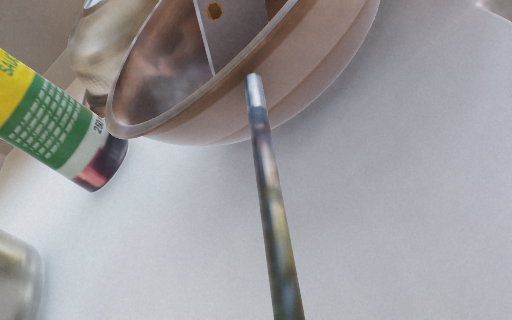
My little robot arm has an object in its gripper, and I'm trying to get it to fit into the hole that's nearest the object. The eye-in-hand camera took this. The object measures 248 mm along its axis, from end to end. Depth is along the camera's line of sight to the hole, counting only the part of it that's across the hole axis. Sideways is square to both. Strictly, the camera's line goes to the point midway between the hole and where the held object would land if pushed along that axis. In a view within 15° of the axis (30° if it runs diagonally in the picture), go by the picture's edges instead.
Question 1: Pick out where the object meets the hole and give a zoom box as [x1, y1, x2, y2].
[190, 0, 340, 150]
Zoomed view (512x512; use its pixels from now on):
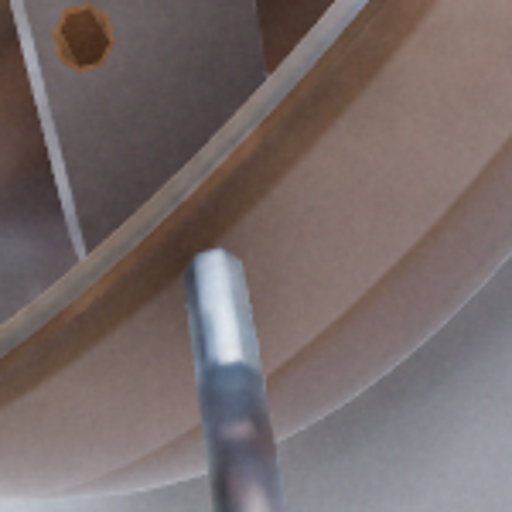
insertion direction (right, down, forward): [-0.22, -0.51, 0.83]
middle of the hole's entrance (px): (83, 38)
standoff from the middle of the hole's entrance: 95.9 mm
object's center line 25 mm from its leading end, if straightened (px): (263, 367)
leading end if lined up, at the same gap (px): (203, 252)

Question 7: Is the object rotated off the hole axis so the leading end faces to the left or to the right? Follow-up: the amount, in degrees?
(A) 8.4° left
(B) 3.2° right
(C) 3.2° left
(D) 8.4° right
D
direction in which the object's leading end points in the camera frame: [-0.07, -0.55, 0.83]

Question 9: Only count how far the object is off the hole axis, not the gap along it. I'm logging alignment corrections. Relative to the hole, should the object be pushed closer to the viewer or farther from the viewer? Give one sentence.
It should be pushed closer to the viewer.

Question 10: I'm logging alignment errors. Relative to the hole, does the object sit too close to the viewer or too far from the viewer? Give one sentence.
It sits too far from the viewer.
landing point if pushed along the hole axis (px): (92, 58)
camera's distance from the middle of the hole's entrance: 29.5 cm
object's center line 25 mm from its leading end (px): (229, 375)
